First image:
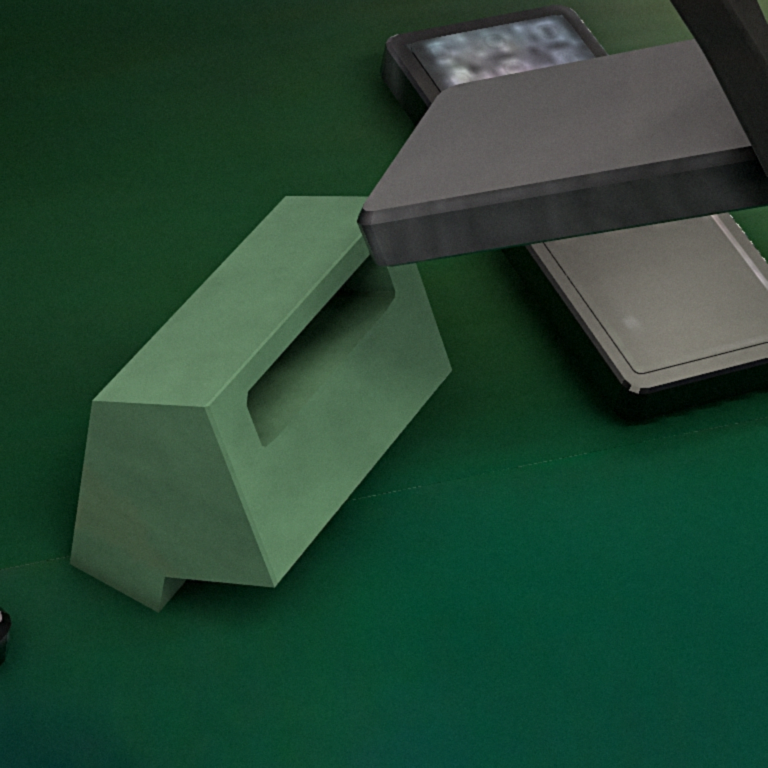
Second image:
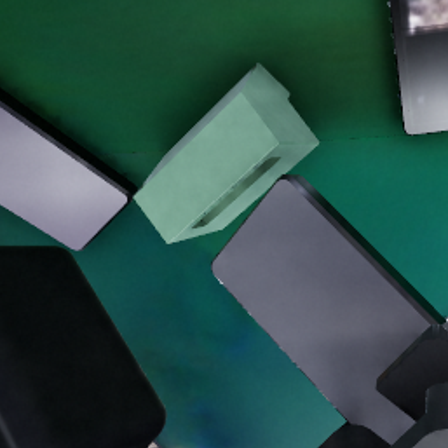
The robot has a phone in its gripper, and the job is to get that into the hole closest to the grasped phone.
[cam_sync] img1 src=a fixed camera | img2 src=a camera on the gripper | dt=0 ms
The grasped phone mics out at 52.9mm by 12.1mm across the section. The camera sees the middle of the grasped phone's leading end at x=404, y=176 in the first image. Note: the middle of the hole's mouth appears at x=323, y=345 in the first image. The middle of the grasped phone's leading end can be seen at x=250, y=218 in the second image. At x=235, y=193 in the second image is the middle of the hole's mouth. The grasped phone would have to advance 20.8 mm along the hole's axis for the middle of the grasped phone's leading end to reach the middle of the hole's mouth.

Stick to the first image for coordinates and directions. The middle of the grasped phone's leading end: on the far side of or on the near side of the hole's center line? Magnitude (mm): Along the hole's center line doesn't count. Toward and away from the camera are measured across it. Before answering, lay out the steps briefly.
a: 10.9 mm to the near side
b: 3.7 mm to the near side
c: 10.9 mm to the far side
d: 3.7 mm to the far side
The first image: leading end at x=404, y=176, hole at x=323, y=345
The second image: leading end at x=250, y=218, hole at x=235, y=193
Let g be the gap along the axis, d the offset away from the first image's camera, and s the offset downward in the first image
s ≈ -33.1 mm
In the first image it looks 14.2 mm out along the axis: 0.82 g + 0.57 d + 0.02 s = 14.2
In the second image it looks -1.4 mm across the axis (right is positive): 1.0 d - 0.07 s = -1.4
Solving: g = 20.7 mm, d = -3.7 mm
Answer: b
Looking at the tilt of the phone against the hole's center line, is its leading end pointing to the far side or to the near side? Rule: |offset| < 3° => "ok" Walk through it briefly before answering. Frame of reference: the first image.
If it were straight, the phone would be seen about 56° from end-on
It's seen about 63° from end-on
Its rear end leans 63 - 56 = 7° to the far side, so its leading end points to the near side
Answer: Near side
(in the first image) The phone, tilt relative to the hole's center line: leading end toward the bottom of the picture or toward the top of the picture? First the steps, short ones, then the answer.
Leading end at x=404, y=176
50 mm back along its center line: x=644, y=133
If it were straight, that would be at x=634, y=176
The difference has a component of 44.5 px toward the top of the picture
At about 5.49 px/mm, that's 44.5 / 5.49 = 8.1 mm
Its rear end leans asin(8.1 / 50) = 9° that way, so its leading end points toward the bottom of the picture
Answer: Down
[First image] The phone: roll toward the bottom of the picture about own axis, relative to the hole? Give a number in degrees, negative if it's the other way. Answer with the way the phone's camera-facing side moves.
-1
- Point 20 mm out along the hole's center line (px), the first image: x=408, y=348
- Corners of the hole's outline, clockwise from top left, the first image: x=379, y=244, x=397, y=297, x=264, y=452, x=243, y=396
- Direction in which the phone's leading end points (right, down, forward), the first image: [-0.87, 0.12, 0.47]
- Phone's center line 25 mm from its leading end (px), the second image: x=292, y=263
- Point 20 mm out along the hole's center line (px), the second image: x=261, y=228
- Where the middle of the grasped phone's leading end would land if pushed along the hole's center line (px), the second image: x=219, y=177
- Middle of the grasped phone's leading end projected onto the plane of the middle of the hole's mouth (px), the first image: x=315, y=175
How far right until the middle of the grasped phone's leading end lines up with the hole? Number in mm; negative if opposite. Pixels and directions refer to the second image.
1.5
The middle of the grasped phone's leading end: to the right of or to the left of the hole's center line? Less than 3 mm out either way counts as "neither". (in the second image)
neither
